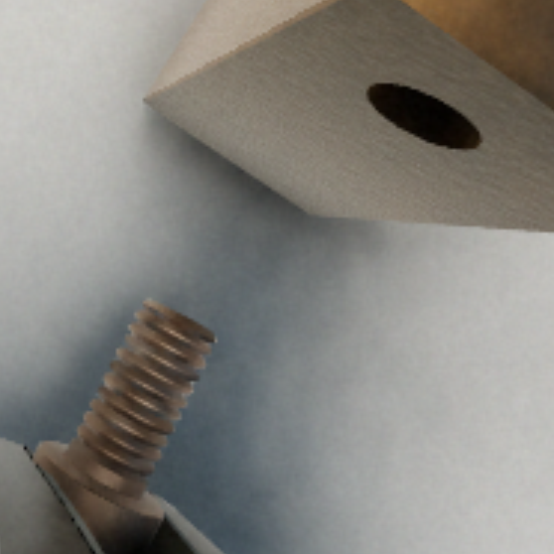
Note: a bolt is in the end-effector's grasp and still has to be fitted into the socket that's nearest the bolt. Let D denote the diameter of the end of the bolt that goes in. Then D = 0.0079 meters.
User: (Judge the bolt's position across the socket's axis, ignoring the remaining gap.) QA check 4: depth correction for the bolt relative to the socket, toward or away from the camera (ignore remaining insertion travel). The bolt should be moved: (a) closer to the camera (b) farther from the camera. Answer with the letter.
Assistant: a

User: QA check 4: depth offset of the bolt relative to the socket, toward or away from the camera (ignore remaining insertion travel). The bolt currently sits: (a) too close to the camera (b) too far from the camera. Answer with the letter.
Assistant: b

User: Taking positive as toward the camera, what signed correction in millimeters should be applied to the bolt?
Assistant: +7.4 mm

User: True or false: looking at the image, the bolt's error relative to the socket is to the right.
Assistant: False

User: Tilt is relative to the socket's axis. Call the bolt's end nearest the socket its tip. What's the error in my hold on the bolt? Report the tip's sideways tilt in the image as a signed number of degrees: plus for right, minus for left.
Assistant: -5°

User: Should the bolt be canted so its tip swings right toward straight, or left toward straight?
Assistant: Right
